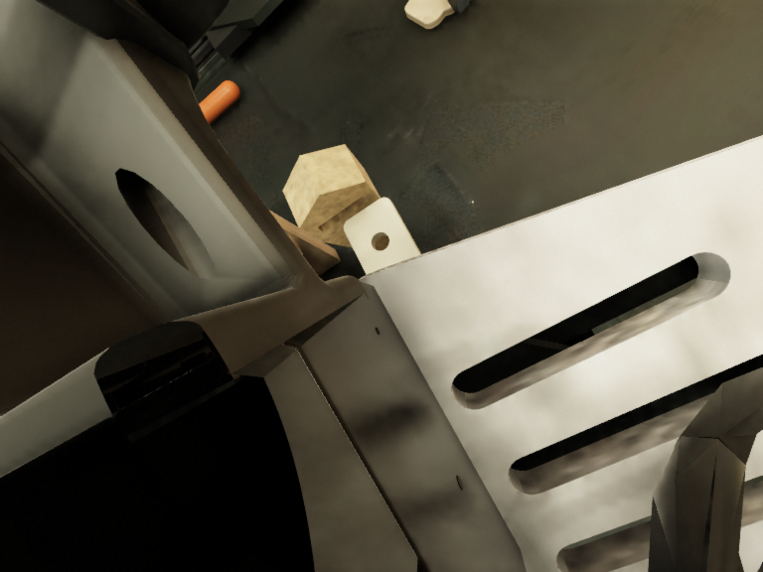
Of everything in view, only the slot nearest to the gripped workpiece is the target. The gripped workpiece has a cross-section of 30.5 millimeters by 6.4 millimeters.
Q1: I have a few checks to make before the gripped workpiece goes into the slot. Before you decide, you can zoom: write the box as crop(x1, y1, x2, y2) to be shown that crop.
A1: crop(290, 150, 420, 280)
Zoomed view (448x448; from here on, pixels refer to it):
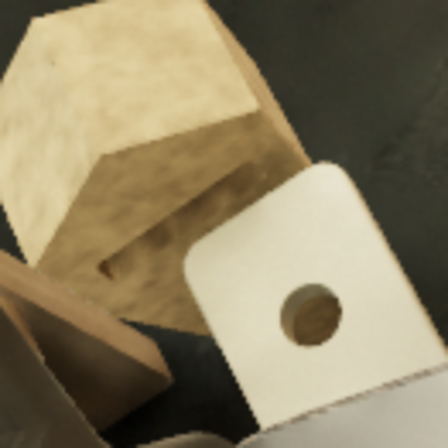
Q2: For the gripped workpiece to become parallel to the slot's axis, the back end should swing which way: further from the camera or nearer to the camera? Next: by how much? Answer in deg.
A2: 4 degrees nearer
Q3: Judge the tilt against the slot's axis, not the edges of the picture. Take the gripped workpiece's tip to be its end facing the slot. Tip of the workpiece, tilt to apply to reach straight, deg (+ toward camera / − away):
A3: -4°
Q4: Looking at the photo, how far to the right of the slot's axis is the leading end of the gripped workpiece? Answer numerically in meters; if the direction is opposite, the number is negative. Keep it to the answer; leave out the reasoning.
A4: +0.012
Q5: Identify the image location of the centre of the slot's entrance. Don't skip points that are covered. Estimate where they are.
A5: [180, 222]
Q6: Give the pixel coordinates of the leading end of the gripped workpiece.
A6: [258, 208]
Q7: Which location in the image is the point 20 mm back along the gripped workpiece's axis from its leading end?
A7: [312, 310]
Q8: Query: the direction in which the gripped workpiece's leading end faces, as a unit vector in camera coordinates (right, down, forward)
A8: [-0.44, -0.86, 0.27]
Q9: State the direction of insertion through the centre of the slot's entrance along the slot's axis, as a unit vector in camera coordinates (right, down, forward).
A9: [-0.42, -0.84, 0.34]
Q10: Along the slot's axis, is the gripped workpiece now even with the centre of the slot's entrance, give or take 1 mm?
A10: No
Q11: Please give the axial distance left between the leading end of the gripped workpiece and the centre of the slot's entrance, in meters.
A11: 0.005
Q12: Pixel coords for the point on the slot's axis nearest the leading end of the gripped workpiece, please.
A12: [191, 245]
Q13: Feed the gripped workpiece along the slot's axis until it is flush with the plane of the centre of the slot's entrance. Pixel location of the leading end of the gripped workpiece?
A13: [246, 186]
